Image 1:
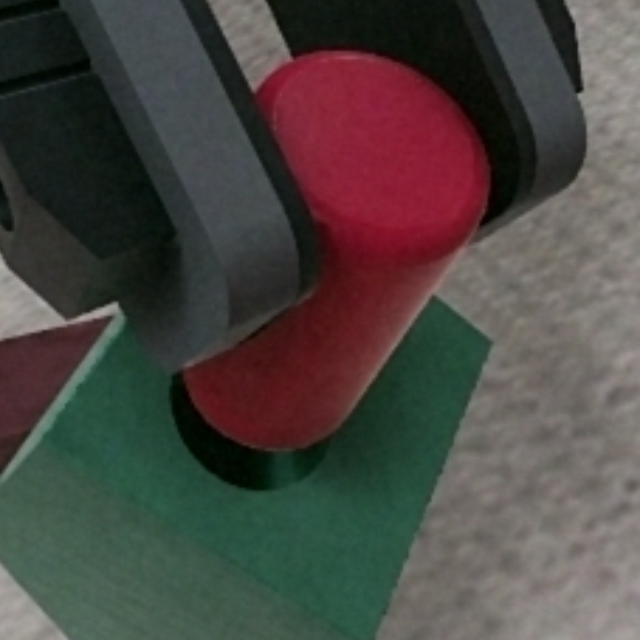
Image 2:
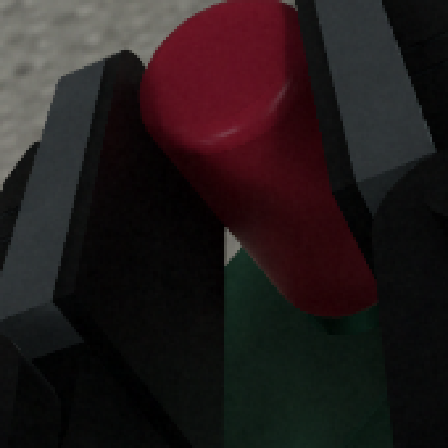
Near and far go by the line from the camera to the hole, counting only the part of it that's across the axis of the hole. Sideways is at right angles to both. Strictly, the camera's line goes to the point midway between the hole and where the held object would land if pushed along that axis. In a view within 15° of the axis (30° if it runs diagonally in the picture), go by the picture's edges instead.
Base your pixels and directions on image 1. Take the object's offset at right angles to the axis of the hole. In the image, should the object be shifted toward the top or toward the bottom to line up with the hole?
Toward the bottom
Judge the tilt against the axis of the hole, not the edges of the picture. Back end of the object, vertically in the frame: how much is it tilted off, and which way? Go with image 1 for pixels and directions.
13.2°, up
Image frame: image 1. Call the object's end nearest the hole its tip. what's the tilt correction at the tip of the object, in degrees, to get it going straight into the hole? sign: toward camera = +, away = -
+7.0°
